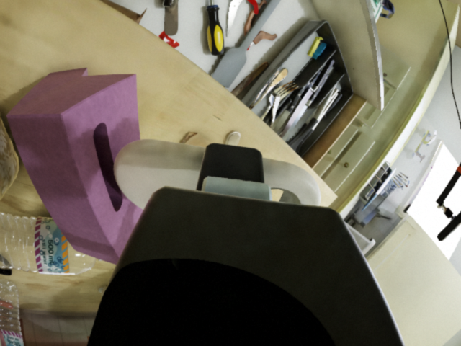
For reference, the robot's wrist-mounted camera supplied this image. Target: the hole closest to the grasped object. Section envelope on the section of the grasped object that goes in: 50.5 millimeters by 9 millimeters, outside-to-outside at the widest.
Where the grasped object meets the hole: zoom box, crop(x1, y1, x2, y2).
crop(30, 60, 210, 240)
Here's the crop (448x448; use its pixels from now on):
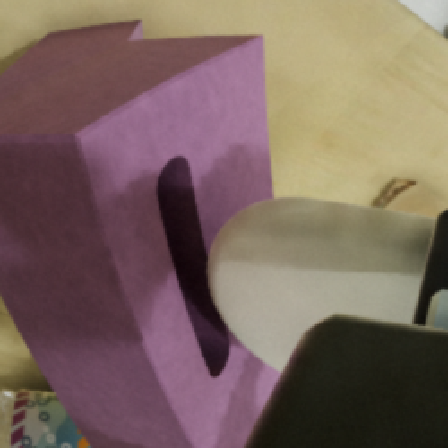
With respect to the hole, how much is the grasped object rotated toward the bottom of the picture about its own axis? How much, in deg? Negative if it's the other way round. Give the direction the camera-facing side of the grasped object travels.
6
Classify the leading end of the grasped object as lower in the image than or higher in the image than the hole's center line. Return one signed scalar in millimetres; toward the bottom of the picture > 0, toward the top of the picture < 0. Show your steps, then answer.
Leading end at (214, 286), hole at (196, 280)
Gap along the axis ≈ 1.7 mm
Pushed straight in, it lands at (207, 285)
Its miss has a component of 3.0 px toward the bottom of the picture
Scale that way ≈ 4.85 px/mm
Offset = 3.0 / 4.85 = 0.6 mm
Answer: 0.6
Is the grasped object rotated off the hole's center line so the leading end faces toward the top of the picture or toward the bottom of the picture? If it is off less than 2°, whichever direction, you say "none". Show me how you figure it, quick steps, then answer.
Leading end at (214, 286)
20 mm back along its center line: (297, 305)
If it were straight, that would be at (299, 300)
The difference has a component of 4.9 px toward the bottom of the picture
At about 5.03 px/mm, that's 4.9 / 5.03 = 1.0 mm
Its tail end leans asin(1.0 / 20) = 3° that way, so its leading end points toward the top of the picture
Answer: up
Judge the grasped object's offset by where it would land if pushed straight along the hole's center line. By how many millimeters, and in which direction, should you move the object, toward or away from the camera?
5.2 mm toward the camera
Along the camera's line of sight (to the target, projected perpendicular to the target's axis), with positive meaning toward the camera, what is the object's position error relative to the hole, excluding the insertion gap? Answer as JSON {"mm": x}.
{"mm": -5.2}
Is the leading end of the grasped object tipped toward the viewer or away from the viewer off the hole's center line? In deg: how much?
away, 2°
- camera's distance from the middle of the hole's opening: 10.8 cm
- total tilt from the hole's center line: 3°
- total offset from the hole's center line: 5.2 mm
